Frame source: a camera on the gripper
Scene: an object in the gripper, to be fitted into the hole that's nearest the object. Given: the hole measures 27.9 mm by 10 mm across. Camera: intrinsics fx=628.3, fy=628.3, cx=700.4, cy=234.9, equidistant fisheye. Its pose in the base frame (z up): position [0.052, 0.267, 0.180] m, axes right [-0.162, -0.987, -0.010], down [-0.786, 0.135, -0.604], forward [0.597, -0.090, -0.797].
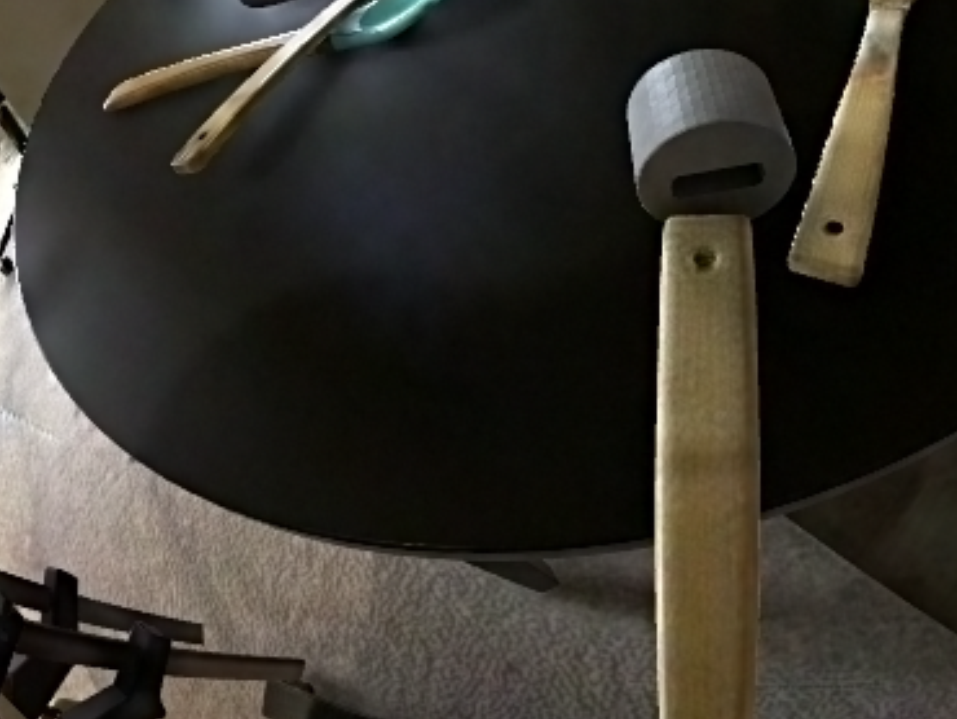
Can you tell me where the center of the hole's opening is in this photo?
(718, 181)

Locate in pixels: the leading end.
(707, 220)

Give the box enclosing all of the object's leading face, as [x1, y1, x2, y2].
[665, 212, 749, 228]

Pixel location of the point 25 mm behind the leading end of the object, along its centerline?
(706, 292)

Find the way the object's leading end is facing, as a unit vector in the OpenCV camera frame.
[0.01, -0.80, 0.61]

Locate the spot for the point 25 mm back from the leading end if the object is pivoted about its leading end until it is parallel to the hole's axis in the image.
(722, 291)

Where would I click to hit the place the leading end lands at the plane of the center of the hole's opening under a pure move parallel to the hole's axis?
(703, 203)

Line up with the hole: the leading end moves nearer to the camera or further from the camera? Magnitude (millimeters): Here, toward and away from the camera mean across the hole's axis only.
Nearer, 8.5 mm

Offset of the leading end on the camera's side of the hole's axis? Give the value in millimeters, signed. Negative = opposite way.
-8.5

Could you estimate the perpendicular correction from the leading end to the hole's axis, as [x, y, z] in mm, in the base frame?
[0.0, -4.4, 9.3]

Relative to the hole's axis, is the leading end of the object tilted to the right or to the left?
Right

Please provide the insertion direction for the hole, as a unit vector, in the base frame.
[1.00, 0.00, 0.00]

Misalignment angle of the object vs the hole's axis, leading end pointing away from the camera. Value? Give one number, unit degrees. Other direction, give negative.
2

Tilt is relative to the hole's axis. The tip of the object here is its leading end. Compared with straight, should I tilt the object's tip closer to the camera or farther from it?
Closer to the camera.
